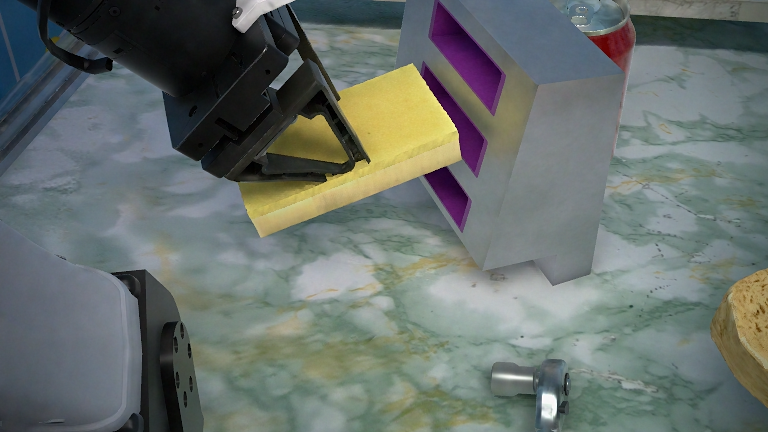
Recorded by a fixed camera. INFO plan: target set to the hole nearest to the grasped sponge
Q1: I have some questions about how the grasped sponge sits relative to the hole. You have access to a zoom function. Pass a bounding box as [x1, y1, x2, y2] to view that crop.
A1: [120, 0, 520, 400]
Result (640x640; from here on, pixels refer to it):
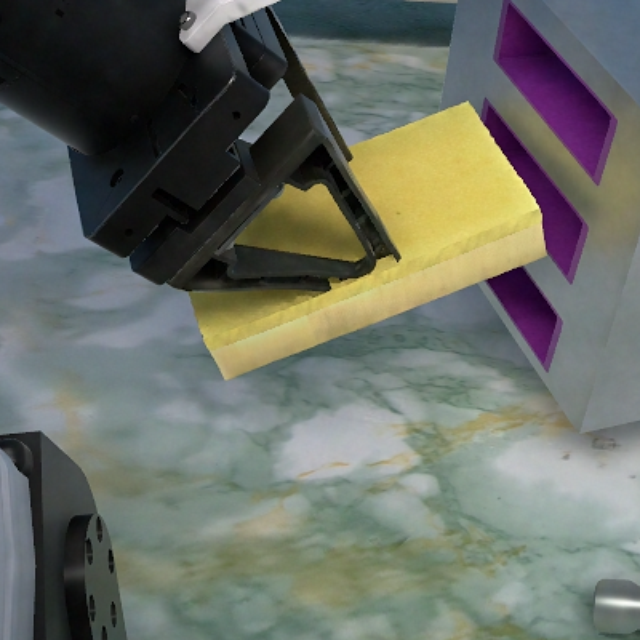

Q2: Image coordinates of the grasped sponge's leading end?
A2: (508, 174)

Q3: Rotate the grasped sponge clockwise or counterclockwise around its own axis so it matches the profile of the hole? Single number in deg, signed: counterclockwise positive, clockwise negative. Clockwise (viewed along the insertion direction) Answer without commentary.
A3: -4

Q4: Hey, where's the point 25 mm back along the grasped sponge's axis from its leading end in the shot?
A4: (440, 200)

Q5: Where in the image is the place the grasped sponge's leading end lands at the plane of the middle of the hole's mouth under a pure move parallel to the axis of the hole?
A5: (522, 172)

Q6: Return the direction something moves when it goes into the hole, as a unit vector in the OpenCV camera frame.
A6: [0.91, -0.17, 0.38]

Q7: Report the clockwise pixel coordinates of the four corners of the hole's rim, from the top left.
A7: (488, 103), (583, 222), (568, 277), (478, 157)

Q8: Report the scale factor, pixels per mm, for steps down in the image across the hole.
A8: 3.0

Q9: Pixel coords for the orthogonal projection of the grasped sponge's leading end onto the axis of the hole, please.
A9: (512, 189)

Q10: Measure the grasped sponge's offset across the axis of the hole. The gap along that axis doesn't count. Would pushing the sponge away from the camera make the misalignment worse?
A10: Yes

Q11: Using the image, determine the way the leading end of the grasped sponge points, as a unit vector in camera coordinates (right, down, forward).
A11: [0.93, -0.36, 0.08]

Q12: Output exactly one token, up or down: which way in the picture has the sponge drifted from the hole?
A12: up

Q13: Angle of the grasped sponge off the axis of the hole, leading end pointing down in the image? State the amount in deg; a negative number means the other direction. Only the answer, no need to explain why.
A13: -13

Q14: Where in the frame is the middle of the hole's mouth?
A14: (527, 187)

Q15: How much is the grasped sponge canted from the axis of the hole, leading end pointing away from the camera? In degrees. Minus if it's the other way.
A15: -16

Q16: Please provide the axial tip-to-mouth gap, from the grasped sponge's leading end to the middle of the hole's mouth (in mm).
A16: 5.5
